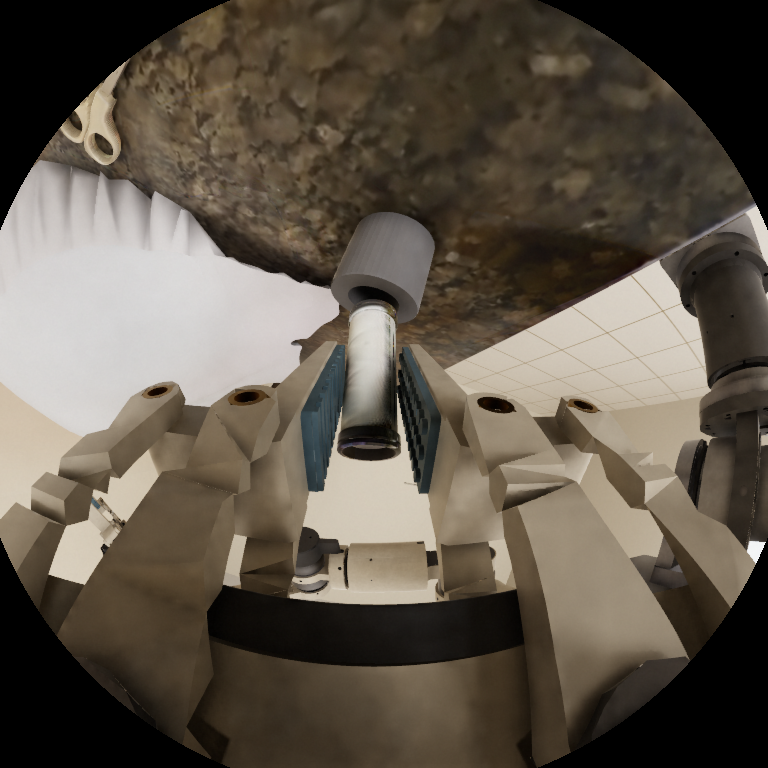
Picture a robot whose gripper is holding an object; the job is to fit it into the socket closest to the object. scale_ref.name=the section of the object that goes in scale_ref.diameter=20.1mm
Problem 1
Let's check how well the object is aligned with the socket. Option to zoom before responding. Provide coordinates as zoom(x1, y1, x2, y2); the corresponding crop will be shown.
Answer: zoom(250, 220, 520, 490)
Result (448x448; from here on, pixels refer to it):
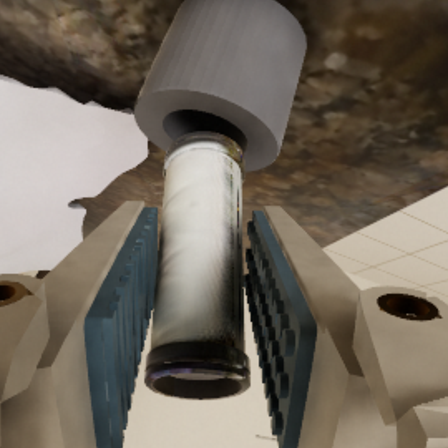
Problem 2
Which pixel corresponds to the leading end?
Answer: [204, 159]
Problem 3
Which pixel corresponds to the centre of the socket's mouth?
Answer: [204, 135]
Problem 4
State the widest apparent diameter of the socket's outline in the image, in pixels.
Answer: 89
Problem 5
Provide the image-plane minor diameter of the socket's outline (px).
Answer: 42
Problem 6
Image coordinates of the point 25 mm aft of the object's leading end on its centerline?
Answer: [202, 240]
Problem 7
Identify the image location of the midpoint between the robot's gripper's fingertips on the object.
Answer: [201, 252]
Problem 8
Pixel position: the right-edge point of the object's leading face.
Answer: [242, 166]
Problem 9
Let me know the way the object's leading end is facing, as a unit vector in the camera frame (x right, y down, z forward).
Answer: [0.00, -0.86, 0.52]
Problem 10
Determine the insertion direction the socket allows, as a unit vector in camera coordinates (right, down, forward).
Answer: [0.27, -0.94, 0.23]
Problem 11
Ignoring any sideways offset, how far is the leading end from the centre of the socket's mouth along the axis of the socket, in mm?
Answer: 7.1 mm
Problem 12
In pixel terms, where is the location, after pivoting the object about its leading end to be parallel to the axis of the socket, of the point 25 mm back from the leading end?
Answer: [175, 250]
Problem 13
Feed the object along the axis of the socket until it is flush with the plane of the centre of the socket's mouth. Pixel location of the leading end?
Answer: [212, 136]
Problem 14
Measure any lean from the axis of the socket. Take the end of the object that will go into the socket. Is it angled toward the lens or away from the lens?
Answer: Away from the lens
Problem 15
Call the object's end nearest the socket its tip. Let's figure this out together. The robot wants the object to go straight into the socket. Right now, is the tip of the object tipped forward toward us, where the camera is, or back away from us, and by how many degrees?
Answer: Back away from us, 20 degrees.
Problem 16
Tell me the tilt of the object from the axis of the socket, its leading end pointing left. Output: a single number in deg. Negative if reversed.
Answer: +11
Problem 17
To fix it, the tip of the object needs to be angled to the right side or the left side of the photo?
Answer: It needs to be angled to the right side.
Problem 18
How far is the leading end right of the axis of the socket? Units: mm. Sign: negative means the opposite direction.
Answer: +2.0
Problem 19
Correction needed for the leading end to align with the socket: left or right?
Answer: Left
